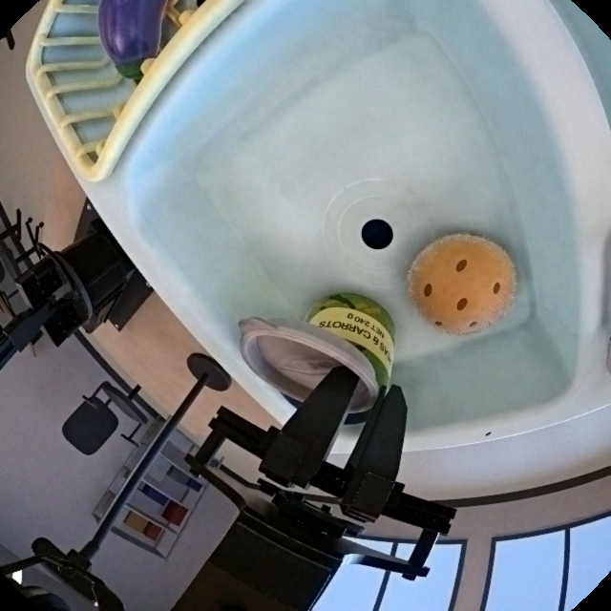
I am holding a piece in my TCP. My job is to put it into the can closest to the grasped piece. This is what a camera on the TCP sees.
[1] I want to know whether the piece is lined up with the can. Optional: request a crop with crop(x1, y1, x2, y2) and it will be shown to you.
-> crop(140, 150, 450, 460)
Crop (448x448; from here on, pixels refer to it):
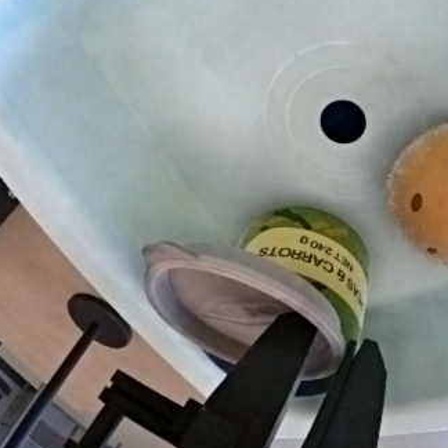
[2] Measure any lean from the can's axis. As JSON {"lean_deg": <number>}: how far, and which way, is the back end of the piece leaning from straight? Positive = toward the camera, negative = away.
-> {"lean_deg": -13}
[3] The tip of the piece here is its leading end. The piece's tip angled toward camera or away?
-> toward
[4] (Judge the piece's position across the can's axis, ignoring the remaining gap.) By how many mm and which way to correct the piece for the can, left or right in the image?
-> 13.4 mm right
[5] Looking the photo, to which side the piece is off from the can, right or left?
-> Left
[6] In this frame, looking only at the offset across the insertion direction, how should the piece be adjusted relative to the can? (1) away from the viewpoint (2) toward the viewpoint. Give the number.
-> 1
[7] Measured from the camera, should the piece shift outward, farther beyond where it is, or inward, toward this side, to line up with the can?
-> Outward
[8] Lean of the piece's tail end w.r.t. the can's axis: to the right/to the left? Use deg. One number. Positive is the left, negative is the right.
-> 2
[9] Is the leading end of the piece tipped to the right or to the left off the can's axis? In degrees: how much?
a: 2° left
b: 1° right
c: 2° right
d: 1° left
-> c
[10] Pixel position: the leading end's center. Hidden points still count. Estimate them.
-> [249, 305]
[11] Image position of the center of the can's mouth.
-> [272, 355]
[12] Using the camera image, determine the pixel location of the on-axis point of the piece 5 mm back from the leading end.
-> [243, 318]
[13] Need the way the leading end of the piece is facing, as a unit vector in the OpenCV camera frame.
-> [0.38, -0.72, 0.58]
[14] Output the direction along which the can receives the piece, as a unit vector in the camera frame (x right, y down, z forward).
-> [0.33, -0.58, 0.74]
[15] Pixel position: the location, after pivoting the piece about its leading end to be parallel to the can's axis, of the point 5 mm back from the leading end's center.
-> [244, 317]
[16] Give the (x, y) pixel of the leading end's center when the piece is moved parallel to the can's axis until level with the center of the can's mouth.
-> [256, 288]
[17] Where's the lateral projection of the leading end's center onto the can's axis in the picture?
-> [266, 371]
